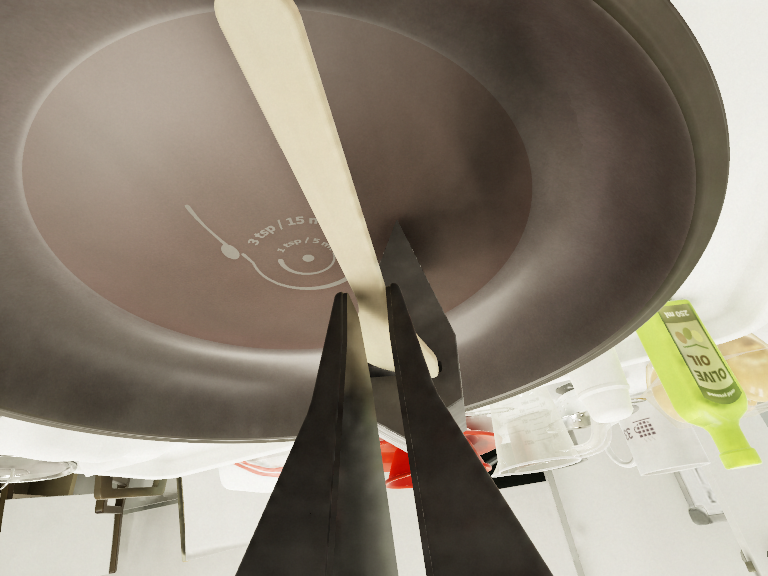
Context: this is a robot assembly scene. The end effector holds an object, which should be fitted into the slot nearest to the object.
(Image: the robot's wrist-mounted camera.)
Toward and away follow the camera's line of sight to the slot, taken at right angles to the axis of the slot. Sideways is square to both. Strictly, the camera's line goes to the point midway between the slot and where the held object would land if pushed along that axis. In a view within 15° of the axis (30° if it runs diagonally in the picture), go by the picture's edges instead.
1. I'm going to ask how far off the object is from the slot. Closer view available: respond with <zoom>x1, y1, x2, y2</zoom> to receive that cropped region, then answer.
<zoom>270, 190, 540, 460</zoom>
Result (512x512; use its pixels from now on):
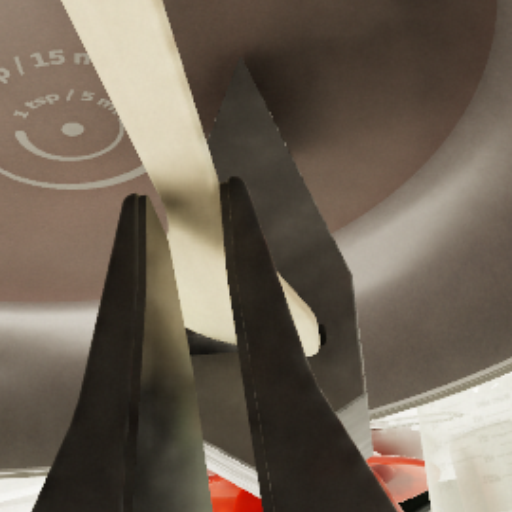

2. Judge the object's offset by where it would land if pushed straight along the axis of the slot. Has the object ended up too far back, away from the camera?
No

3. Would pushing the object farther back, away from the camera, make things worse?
No
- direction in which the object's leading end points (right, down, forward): [0.16, 0.48, 0.86]

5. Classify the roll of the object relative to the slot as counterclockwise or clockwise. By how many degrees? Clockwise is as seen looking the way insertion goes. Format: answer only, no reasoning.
clockwise, 17°

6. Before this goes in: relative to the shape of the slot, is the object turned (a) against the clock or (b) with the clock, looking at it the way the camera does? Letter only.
b
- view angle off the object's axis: 19°
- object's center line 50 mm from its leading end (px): x=205, y=232
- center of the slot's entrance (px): x=249, y=340
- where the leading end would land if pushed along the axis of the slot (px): x=253, y=349

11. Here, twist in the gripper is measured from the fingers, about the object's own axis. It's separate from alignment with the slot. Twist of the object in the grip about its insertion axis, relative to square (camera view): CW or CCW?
CW

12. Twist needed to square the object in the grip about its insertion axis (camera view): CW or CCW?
CCW
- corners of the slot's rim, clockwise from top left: x=176, y=336, x=325, y=323, x=327, y=345, x=175, y=356
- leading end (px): x=250, y=343

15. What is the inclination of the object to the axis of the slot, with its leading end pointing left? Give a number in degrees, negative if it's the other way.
+1

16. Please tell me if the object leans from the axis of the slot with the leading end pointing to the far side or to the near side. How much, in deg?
far side, 2°
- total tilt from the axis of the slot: 3°
